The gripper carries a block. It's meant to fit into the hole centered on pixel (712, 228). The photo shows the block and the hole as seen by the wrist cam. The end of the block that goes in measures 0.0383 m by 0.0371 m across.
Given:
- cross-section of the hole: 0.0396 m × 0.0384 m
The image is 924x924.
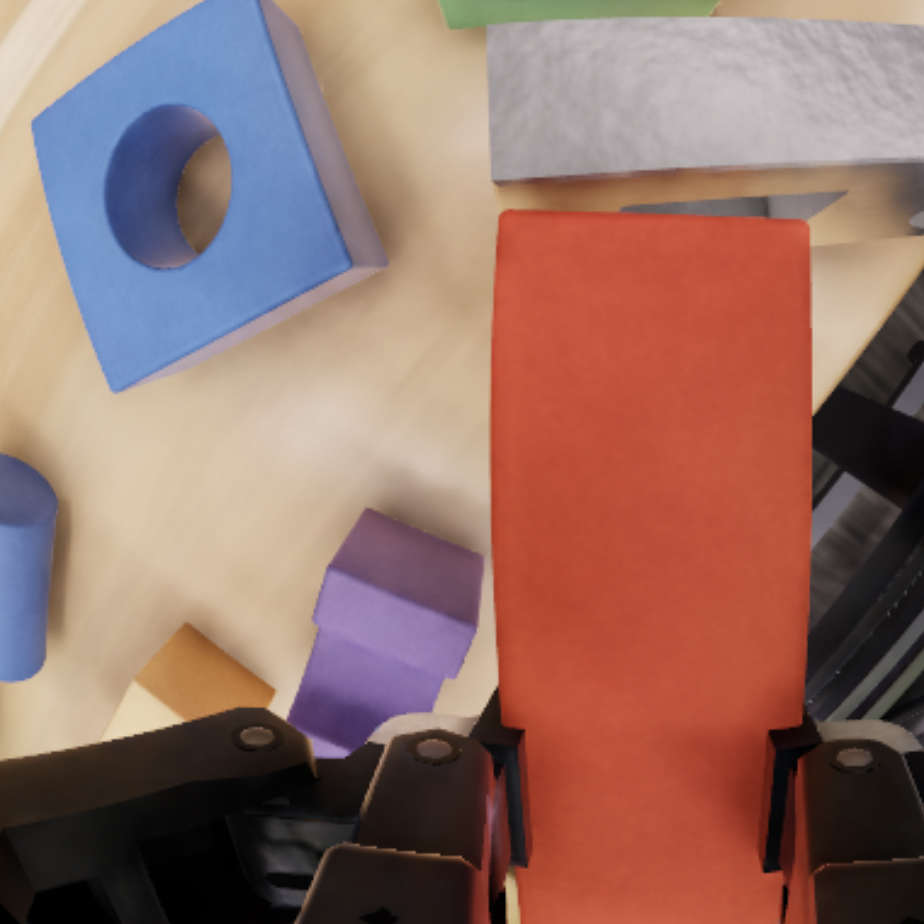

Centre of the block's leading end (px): x=652, y=242
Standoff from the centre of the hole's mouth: 6.6 mm
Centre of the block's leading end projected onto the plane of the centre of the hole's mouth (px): x=646, y=198
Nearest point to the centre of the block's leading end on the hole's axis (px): x=717, y=263

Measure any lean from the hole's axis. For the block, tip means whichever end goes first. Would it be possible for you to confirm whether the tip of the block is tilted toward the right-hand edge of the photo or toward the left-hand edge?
It is tilted toward the right-hand edge.

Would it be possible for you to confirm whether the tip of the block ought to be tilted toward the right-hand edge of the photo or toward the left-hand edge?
It ought to be tilted toward the left-hand edge.

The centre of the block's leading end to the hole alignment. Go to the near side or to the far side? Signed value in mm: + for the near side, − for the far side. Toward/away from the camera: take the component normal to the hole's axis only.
-25.7

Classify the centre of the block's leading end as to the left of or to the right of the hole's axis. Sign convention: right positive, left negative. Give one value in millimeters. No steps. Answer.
-9.9

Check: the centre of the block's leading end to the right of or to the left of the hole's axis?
Left

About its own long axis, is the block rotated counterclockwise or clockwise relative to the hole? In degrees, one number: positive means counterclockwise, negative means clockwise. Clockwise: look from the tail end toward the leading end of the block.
8.2
